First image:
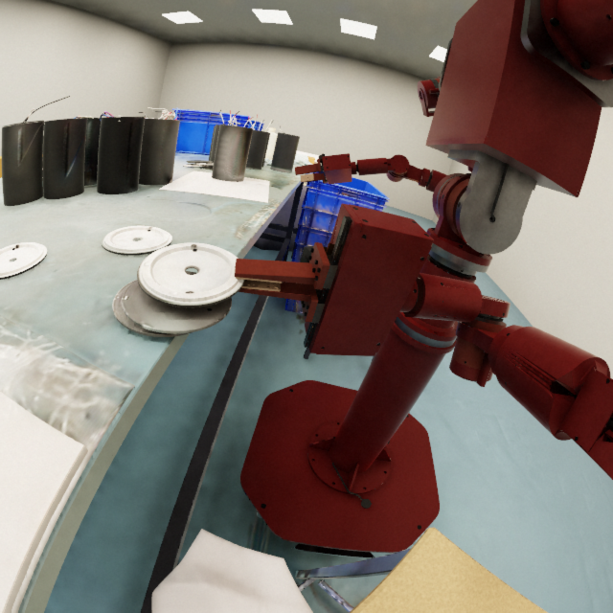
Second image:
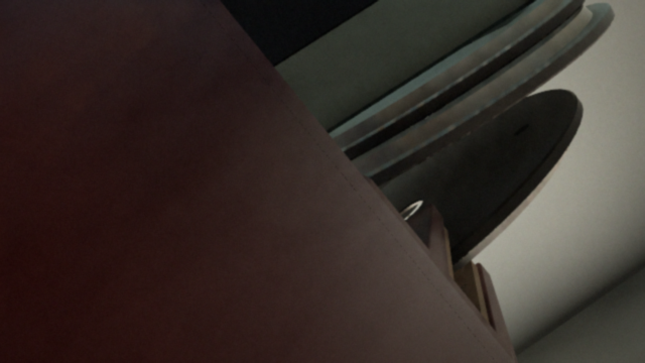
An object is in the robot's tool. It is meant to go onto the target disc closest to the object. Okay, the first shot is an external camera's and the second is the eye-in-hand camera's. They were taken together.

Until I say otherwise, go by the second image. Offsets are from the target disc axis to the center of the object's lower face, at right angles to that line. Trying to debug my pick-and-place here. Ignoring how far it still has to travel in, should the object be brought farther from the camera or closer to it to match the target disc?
Farther
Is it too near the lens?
Yes
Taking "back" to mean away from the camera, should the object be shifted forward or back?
back
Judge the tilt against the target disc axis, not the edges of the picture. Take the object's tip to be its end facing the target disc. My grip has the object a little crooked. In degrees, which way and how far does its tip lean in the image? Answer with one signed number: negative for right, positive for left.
7°
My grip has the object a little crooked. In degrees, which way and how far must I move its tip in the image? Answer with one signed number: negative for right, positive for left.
-7°
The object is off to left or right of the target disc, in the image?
Left
